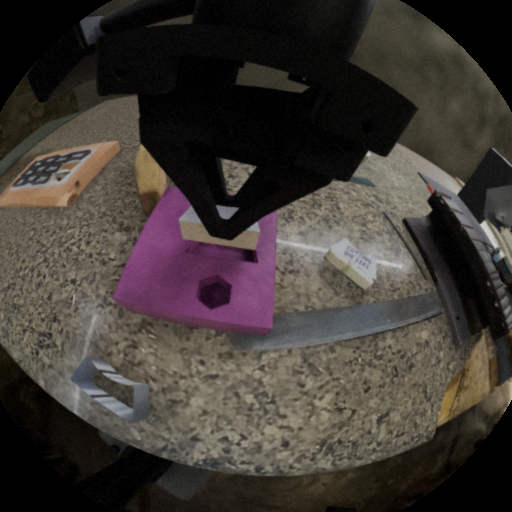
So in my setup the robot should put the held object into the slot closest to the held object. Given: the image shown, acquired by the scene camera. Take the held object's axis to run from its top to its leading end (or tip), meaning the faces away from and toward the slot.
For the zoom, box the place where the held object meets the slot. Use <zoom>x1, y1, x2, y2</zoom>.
<zoom>160, 140, 310, 290</zoom>
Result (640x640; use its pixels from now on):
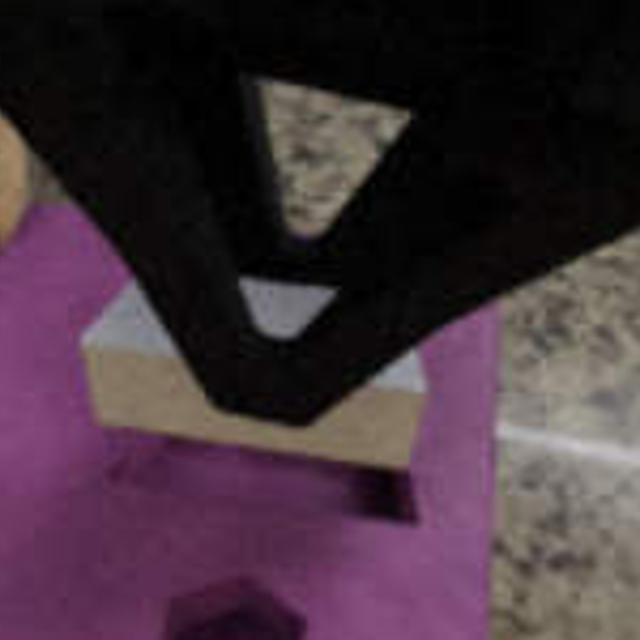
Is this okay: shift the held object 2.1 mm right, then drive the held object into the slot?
Yes. It's already straight, so go ahead.
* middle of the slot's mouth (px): (273, 443)
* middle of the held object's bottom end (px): (261, 394)
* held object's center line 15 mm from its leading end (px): (263, 327)
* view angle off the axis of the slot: 37°
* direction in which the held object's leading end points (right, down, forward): [-0.15, 0.56, 0.82]
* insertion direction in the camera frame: [-0.14, 0.56, 0.82]
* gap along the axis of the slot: 12.2 mm
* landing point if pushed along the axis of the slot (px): (261, 442)
